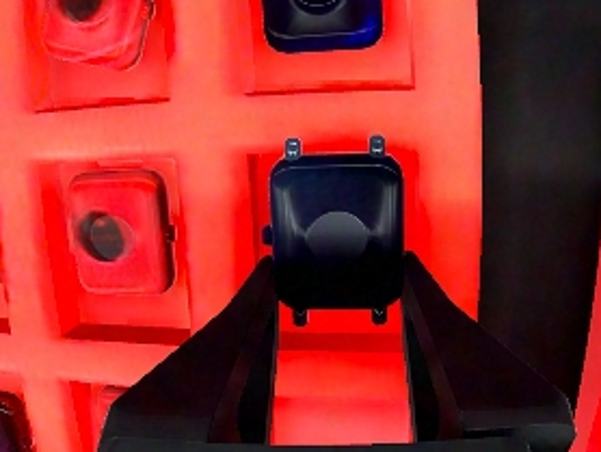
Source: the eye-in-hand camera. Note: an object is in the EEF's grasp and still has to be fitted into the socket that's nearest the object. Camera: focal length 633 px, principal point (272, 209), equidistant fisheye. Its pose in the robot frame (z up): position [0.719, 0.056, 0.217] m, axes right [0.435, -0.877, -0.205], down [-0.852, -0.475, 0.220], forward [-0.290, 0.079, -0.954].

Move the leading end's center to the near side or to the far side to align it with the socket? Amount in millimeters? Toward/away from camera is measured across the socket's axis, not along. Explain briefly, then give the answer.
Leading end at (337, 229), socket at (335, 256)
Gap along the axis ≈ 11.7 mm
Pushed straight in, it lands at (342, 218)
Its miss has a component of 37.5 px to the near side
Scale that way ≈ 3.38 px/mm
Offset = 37.5 / 3.38 = 11.1 mm
Answer: Far side, 11.1 mm

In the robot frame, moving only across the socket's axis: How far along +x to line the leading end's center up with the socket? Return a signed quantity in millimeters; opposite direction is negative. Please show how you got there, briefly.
Move right ≈ 2.1 mm, along [0.12, -0.99, 0.00]
Move to the far side ≈ 11.1 mm, along [-0.99, -0.12, 0.00]
x: 2.1 × 0.12 + 11.1 × -0.99 = -10.7 mm
Answer: -10.7

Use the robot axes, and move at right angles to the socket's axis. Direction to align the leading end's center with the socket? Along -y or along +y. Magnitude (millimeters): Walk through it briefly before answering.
Move right ≈ 2.1 mm, along [0.12, -0.99, 0.00]
Move to the far side ≈ 11.1 mm, along [-0.99, -0.12, 0.00]
y: 2.1 × -0.99 + 11.1 × -0.12 = -3.4 mm
Answer: -y, 3.4 mm

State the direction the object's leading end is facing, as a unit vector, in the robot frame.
[-0.05, 0.09, -0.99]

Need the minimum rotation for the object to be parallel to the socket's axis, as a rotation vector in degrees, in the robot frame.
[-5, -3, 0]
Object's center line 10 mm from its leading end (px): (337, 239)
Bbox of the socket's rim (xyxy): [246, 149, 419, 353]
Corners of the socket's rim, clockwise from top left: (246, 153), (419, 149), (418, 353), (259, 349)
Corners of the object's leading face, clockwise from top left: (269, 153), (401, 149), (402, 300), (277, 302)
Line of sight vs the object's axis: 15°
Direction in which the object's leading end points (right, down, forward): [0.10, -0.22, 0.97]
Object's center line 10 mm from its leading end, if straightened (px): (333, 239)
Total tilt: 6°
